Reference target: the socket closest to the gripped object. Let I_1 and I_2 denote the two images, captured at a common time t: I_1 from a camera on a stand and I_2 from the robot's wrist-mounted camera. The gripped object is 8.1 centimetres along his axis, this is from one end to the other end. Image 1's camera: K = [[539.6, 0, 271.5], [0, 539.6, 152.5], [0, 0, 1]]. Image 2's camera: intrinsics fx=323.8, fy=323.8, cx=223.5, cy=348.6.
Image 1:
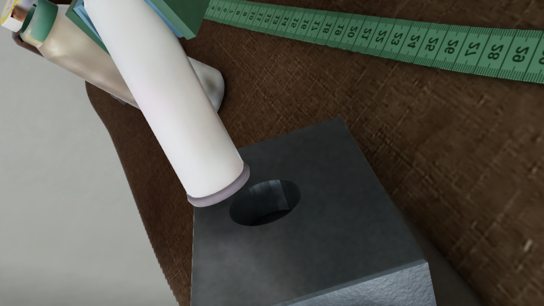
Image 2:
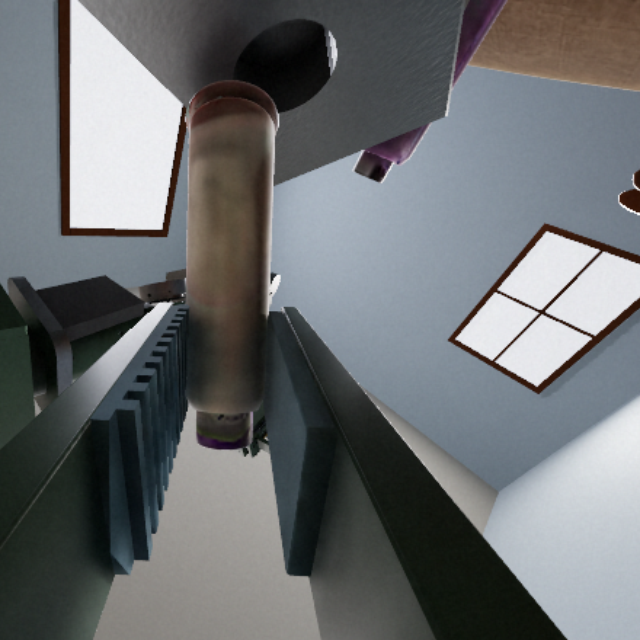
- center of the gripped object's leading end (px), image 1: x=220, y=185
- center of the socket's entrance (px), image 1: x=264, y=201
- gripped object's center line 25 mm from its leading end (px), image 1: x=184, y=123
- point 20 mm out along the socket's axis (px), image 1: x=246, y=150
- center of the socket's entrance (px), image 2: x=283, y=74
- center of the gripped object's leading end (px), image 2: x=232, y=118
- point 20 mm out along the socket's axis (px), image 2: x=294, y=153
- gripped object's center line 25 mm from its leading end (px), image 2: x=229, y=216
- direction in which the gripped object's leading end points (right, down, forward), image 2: [0.03, -1.00, 0.02]
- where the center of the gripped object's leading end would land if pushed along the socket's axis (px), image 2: x=228, y=87
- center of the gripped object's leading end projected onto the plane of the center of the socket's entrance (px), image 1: x=227, y=205
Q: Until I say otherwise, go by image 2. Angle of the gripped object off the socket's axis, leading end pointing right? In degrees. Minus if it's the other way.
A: 9
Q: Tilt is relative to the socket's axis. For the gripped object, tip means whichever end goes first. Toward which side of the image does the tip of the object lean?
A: Right
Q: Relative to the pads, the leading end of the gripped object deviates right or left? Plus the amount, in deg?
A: 0°
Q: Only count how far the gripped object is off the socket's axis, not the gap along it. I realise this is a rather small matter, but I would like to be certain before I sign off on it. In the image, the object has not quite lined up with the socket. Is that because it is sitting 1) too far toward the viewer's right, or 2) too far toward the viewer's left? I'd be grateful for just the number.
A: 2
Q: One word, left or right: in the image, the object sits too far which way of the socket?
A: left
